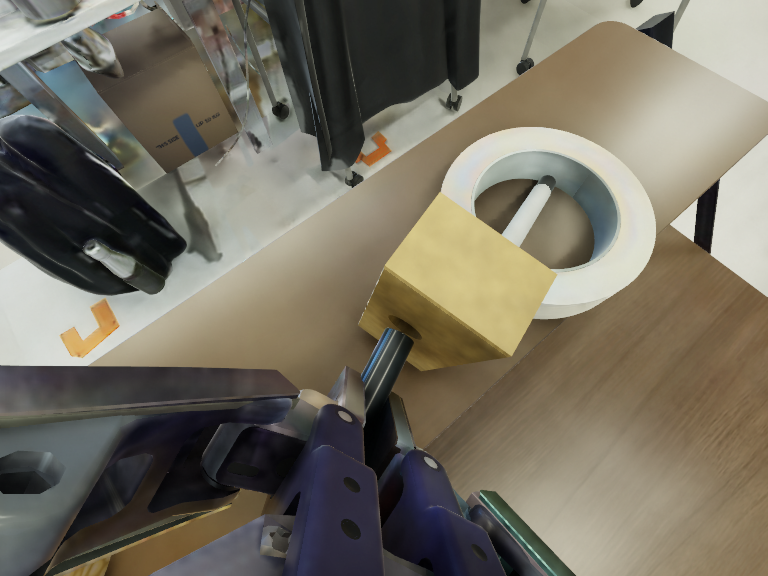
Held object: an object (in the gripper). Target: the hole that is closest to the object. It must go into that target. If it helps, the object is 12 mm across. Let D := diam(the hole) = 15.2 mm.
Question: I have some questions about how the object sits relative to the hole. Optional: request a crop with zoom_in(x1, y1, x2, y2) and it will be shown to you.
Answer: zoom_in(310, 270, 470, 430)
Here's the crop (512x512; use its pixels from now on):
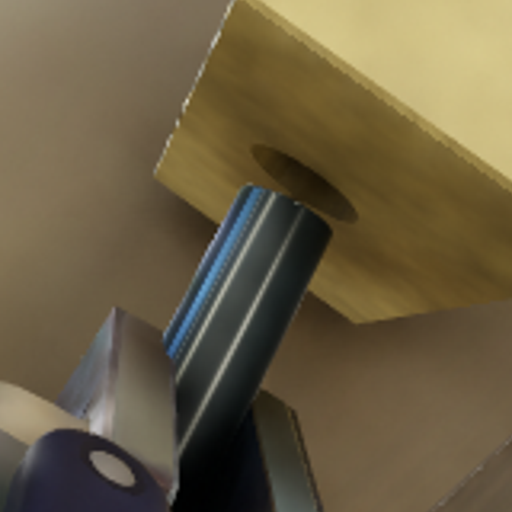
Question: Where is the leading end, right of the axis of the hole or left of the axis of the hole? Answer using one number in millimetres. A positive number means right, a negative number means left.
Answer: 0.1
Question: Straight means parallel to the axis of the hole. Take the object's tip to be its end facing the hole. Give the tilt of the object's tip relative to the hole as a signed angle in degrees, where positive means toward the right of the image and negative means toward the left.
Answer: -8°
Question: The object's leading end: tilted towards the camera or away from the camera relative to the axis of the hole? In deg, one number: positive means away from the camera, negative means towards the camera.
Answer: 2
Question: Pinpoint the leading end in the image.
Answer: [287, 210]
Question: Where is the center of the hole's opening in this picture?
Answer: [303, 184]
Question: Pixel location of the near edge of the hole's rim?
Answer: [313, 170]
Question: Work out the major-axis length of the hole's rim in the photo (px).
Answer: 131 px
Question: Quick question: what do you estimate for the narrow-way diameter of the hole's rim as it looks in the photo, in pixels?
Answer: 31 px
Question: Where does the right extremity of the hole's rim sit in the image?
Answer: [357, 221]
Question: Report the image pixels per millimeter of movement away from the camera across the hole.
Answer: 2.1
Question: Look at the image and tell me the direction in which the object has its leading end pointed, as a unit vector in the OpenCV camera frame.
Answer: [0.45, -0.83, 0.34]
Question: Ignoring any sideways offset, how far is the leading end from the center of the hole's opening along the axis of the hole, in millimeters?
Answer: 3.7 mm
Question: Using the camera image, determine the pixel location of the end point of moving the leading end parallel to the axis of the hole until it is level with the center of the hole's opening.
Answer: [304, 184]
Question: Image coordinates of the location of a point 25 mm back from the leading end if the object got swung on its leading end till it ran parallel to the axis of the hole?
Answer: [160, 394]
